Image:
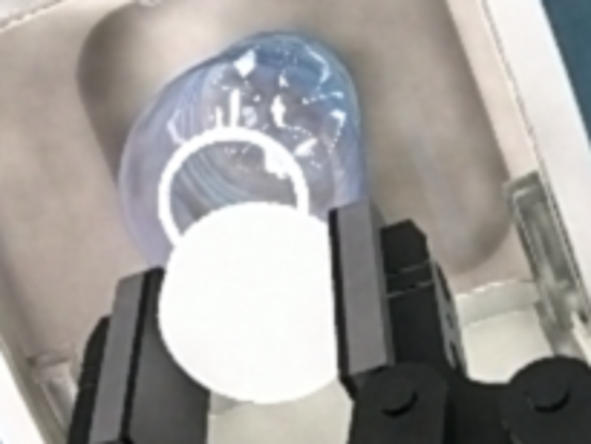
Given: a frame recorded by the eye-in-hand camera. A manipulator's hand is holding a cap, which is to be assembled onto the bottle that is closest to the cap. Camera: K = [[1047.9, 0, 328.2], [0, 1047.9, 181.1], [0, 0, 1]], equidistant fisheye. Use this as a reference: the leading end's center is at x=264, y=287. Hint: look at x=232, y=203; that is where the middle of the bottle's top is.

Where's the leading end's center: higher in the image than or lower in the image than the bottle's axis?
Lower
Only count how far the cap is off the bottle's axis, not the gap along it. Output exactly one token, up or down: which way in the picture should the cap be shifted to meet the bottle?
up
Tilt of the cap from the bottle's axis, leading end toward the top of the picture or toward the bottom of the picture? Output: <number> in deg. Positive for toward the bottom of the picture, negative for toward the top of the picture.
-16
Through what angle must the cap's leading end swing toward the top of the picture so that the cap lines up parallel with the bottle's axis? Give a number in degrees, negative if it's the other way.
-16
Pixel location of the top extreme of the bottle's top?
x=231, y=125
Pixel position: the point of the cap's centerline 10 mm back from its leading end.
x=257, y=323
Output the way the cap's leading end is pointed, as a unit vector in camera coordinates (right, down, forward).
[0.05, -0.45, 0.89]
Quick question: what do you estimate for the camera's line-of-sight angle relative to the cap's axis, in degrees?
33°
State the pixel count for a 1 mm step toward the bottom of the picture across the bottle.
5.0
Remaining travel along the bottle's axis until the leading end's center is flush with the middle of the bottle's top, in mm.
Can't tell exactly from nearly end-on: roughly 38 to 60 mm. A look from the side would settle it.
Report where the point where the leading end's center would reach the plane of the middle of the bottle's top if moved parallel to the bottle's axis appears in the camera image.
x=280, y=230
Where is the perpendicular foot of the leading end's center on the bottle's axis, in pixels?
x=204, y=254
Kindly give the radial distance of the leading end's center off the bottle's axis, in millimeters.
11 mm
